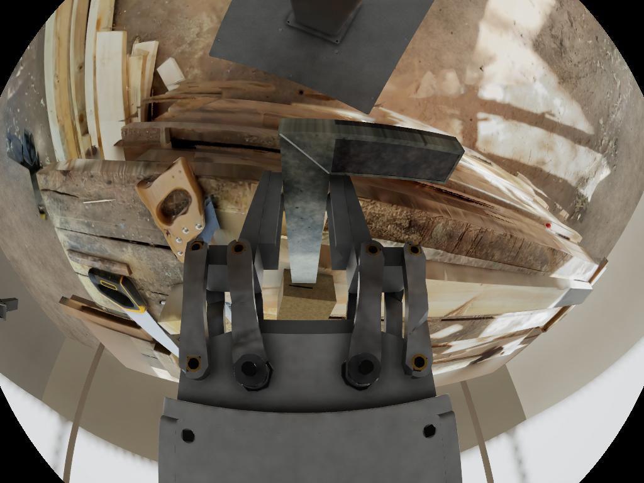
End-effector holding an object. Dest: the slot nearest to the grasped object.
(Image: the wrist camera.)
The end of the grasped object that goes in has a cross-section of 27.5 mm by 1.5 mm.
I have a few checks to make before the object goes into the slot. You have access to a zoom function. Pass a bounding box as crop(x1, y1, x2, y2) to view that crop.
crop(260, 200, 370, 310)
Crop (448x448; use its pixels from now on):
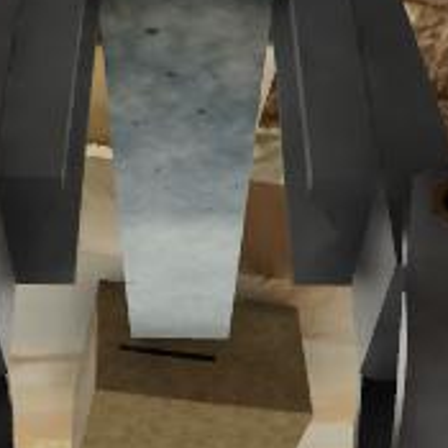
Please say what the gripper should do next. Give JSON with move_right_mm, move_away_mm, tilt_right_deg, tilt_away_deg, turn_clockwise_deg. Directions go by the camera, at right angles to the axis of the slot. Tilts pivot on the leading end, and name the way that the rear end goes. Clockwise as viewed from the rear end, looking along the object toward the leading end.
{"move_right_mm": -1.9, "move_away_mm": -0.2, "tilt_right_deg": 6, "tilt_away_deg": 23, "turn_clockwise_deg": 1}
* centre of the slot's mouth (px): (167, 353)
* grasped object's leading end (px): (179, 335)
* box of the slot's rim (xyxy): [119, 343, 215, 362]
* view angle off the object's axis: 21.2 degrees
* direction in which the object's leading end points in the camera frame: [-0.07, 0.51, 0.86]
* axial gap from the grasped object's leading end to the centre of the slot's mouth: 8.5 mm
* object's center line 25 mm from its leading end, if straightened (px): (200, 274)
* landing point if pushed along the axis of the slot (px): (173, 354)
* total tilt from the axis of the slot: 24.0 degrees
